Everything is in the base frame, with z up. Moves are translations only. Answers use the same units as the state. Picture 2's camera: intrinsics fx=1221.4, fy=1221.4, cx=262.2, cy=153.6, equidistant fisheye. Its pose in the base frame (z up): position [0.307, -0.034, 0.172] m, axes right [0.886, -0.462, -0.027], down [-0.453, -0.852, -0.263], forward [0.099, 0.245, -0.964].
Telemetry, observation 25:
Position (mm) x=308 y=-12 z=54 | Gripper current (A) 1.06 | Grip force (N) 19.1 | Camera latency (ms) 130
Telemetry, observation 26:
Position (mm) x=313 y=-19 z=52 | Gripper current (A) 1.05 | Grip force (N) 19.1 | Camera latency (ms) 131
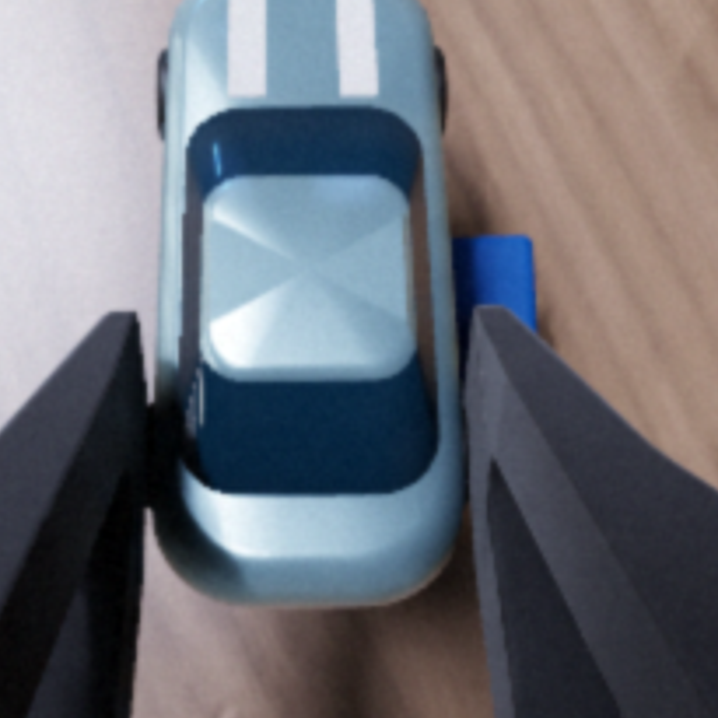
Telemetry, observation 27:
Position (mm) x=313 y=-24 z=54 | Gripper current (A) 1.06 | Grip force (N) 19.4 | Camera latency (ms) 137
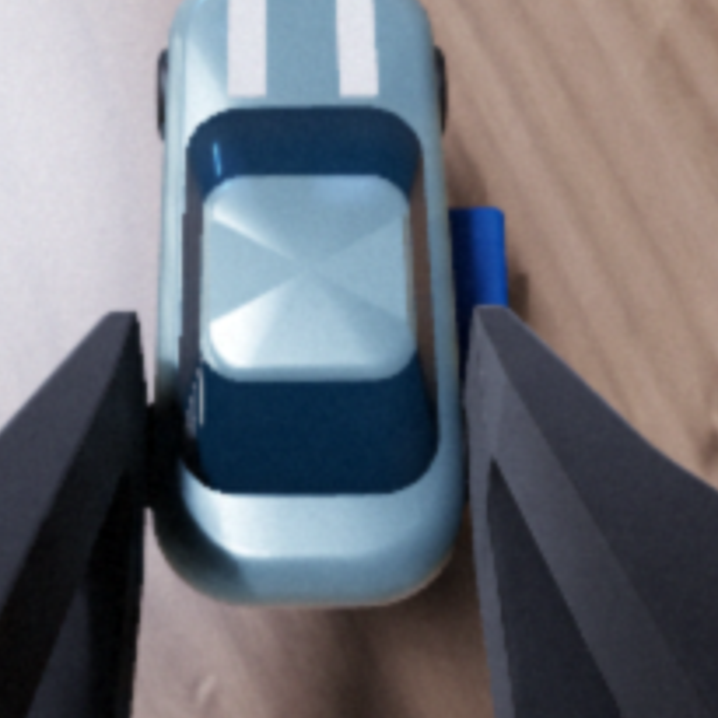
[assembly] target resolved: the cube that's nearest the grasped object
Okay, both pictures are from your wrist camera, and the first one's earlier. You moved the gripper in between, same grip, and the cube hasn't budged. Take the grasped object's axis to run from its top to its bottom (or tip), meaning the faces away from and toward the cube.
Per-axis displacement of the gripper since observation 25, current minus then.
x=5 y=-12 z=0
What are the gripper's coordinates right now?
x=313 y=-24 z=54
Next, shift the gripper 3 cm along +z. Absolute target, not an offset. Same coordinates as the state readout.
x=313 y=-24 z=84
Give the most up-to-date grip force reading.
19.4 N
